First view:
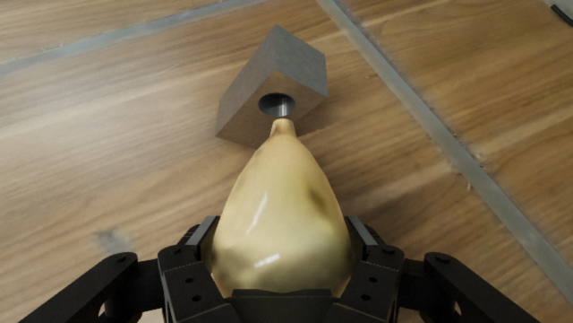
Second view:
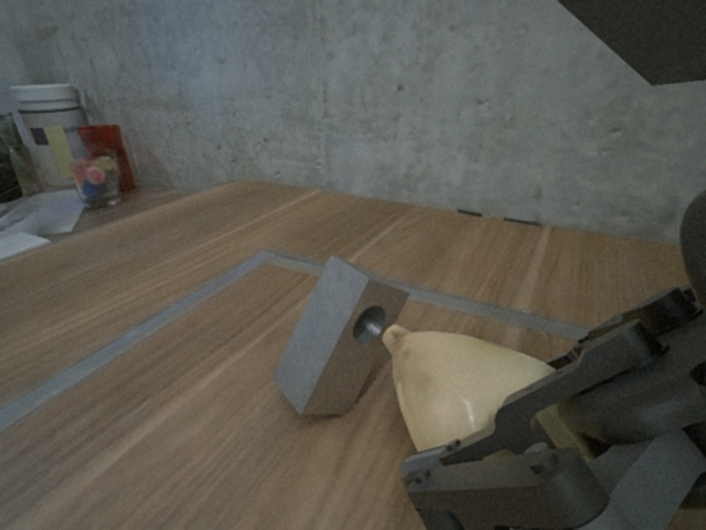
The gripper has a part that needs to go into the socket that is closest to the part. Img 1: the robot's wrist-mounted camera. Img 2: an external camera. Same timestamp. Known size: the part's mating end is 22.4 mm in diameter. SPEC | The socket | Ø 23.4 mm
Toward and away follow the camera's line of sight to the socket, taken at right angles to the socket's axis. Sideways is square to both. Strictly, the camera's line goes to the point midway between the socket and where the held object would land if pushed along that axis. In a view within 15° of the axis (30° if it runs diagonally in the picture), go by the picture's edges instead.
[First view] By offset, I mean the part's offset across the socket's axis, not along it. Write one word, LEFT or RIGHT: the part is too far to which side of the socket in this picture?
RIGHT
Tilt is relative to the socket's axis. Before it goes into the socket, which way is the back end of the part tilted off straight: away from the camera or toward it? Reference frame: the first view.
The back end is tilted 7.6° away from the camera.
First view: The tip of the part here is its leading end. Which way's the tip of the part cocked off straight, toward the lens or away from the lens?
Toward
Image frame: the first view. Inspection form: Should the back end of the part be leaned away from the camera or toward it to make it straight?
The back end should be leaned 7.6° toward the camera.
